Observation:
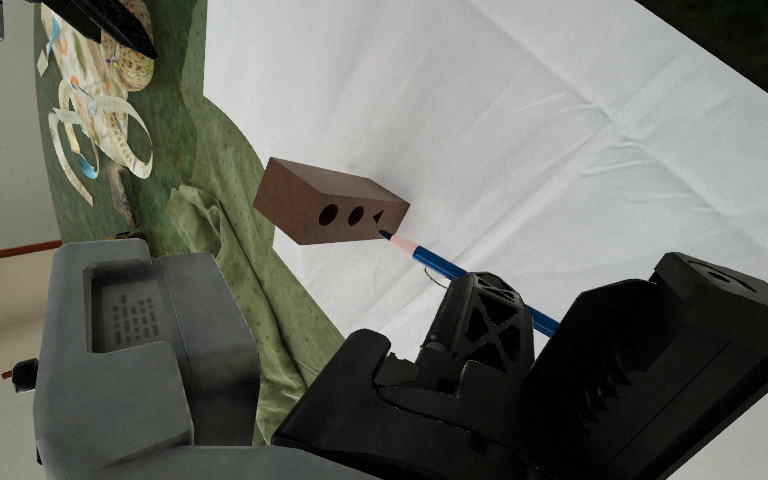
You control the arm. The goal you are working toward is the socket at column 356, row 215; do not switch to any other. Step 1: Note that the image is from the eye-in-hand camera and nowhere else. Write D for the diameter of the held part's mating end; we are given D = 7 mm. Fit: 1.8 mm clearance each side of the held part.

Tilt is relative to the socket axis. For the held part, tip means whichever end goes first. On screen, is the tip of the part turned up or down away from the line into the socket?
down

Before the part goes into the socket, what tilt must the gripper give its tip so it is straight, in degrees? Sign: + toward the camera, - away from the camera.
-2°

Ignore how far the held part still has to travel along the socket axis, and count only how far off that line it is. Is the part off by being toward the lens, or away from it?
Away from the lens, 8.1 mm.

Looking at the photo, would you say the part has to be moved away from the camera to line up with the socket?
No
